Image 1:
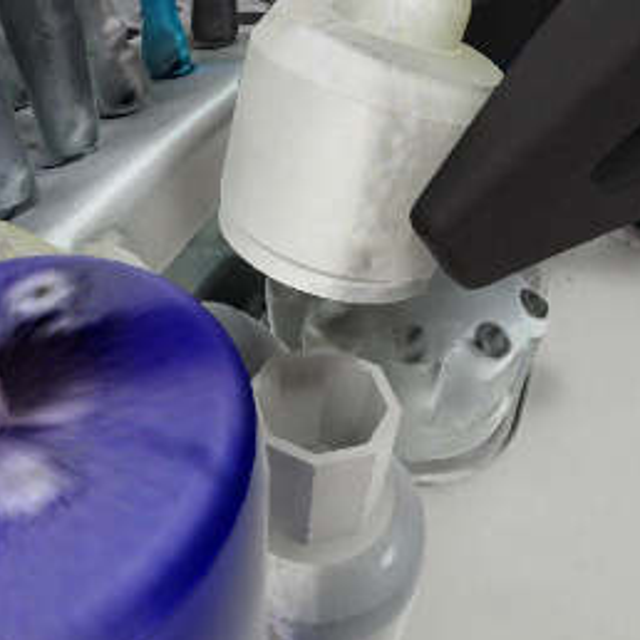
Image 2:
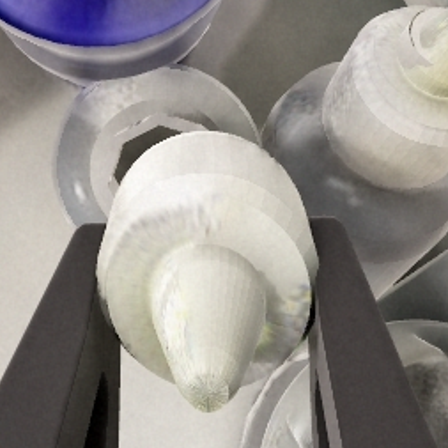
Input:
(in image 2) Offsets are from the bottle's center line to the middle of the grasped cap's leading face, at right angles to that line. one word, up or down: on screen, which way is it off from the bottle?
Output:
down
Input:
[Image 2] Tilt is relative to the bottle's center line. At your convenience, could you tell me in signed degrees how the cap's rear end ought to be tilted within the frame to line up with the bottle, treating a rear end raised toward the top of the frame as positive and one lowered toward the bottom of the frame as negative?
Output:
+12°
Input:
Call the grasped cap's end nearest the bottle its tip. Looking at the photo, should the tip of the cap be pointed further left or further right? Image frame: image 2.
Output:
It should be pointed further left.
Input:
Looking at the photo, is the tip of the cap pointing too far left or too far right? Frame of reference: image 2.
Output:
It's pointing too far right.
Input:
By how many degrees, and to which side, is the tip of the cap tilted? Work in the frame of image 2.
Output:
4° to the right
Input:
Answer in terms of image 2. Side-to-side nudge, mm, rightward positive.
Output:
-5.1 mm
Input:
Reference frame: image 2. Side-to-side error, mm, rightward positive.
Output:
5.1 mm
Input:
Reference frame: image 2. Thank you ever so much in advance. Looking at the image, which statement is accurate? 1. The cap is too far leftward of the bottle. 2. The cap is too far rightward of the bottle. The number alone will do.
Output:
2
